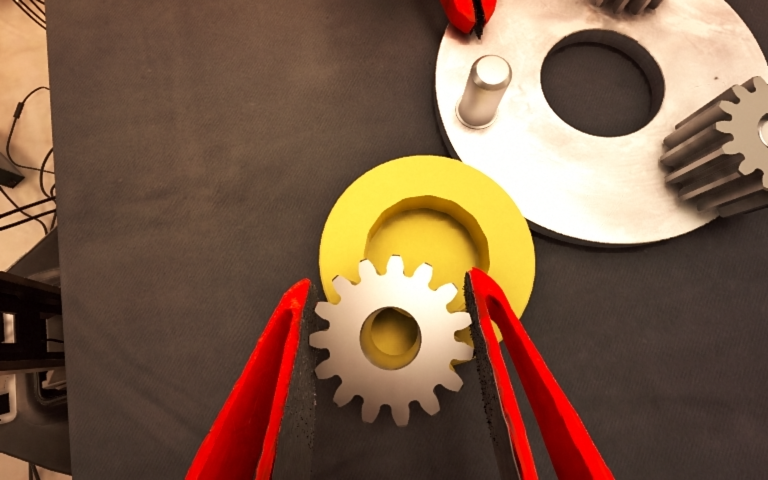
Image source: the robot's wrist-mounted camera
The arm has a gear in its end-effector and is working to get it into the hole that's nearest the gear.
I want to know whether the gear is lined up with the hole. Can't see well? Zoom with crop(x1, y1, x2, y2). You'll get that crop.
crop(140, 10, 610, 480)
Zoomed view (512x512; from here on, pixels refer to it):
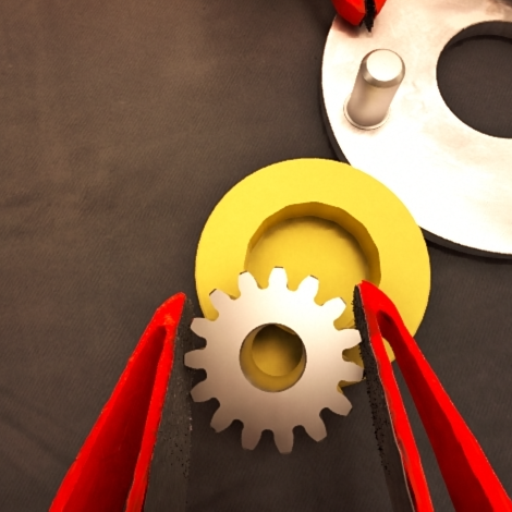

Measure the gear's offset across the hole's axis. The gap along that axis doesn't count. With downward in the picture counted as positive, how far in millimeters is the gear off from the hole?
+25.0 mm

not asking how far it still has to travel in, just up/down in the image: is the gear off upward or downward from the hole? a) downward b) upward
a

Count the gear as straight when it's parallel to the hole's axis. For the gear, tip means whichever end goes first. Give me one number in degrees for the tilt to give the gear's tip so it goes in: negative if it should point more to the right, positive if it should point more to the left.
+2.5°

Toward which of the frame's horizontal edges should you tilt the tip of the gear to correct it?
Toward the bottom edge

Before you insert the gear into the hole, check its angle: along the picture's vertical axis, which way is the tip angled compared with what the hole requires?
Up
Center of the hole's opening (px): (312, 266)
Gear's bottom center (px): (277, 349)
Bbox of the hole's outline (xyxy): [243, 202, 380, 336]
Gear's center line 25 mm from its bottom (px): (272, 356)
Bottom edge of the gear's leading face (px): (277, 425)
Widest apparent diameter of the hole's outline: 138 px
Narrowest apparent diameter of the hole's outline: 134 px
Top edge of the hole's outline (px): (310, 201)
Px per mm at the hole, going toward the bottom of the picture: 3.1
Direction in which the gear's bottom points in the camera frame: [0.07, 0.17, 0.98]
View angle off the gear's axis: 4.5°

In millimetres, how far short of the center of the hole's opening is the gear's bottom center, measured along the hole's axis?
Hard to tell when looking along the axis: roughly 0 to 13 mm. A side view would settle it.
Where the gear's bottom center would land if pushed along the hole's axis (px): (277, 349)
